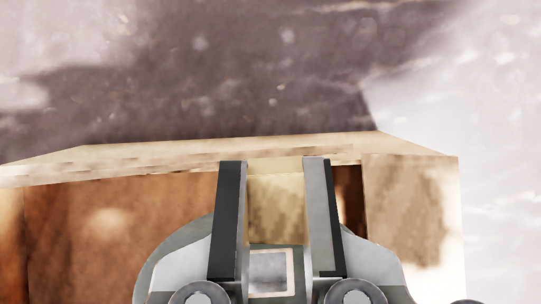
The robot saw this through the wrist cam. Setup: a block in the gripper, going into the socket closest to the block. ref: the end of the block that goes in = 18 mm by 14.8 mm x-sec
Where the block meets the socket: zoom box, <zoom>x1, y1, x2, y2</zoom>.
<zoom>170, 104, 370, 304</zoom>
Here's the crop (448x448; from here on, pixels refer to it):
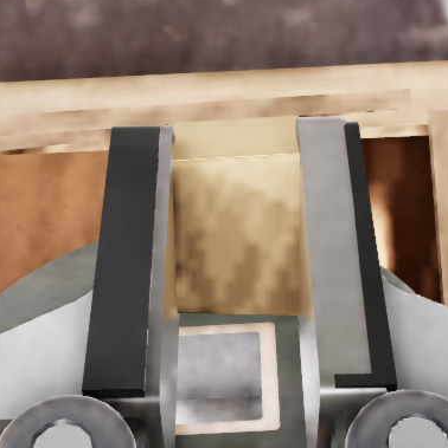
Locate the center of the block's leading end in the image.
(238, 287)
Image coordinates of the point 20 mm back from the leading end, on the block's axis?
(241, 134)
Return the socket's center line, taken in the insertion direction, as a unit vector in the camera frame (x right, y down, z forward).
[0.08, 0.87, 0.49]
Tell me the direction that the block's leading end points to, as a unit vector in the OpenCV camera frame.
[-0.01, 0.96, 0.29]
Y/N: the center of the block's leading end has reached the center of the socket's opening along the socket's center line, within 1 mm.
no
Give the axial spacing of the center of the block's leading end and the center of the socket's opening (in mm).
14.2 mm
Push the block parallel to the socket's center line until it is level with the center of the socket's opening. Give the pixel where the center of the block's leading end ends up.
(246, 371)
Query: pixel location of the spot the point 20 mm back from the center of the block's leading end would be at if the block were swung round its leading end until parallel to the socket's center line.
(226, 150)
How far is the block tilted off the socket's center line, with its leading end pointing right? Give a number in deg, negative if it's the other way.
-6
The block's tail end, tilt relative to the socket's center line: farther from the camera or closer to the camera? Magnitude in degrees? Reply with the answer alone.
farther, 12°
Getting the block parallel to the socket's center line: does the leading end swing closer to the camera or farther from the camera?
farther
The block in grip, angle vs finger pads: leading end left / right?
left
